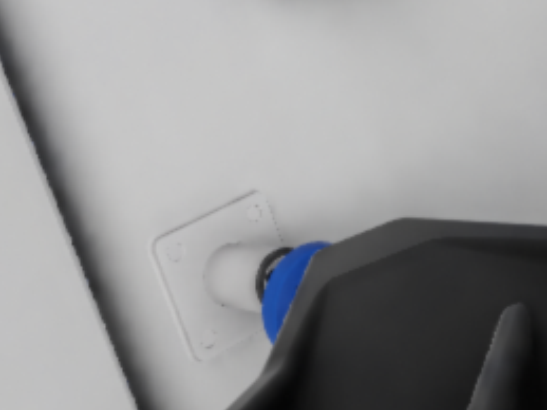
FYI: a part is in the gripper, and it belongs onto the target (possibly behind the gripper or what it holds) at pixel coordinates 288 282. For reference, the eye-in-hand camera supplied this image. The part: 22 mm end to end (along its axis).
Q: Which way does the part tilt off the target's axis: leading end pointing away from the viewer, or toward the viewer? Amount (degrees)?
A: 3 degrees toward
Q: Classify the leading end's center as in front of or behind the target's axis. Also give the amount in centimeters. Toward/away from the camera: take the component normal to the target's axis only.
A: 0.1 cm behind
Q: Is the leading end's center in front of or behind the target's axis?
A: Behind
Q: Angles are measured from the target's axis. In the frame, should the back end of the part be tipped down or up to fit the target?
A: up
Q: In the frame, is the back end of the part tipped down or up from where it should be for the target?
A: down
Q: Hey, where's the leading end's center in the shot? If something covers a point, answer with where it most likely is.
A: (313,301)
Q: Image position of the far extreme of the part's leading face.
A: (362,307)
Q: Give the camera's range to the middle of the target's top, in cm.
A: 13.9 cm
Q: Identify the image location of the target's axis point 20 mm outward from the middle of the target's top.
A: (379,294)
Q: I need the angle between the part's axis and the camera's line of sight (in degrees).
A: 34
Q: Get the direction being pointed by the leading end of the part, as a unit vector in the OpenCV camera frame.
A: [-0.55, -0.04, 0.83]
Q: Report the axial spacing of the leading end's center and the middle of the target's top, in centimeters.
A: 0.4
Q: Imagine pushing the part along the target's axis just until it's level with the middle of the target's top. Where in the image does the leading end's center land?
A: (295,298)
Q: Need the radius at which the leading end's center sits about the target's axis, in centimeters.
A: 0.2
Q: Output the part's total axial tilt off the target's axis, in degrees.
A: 7
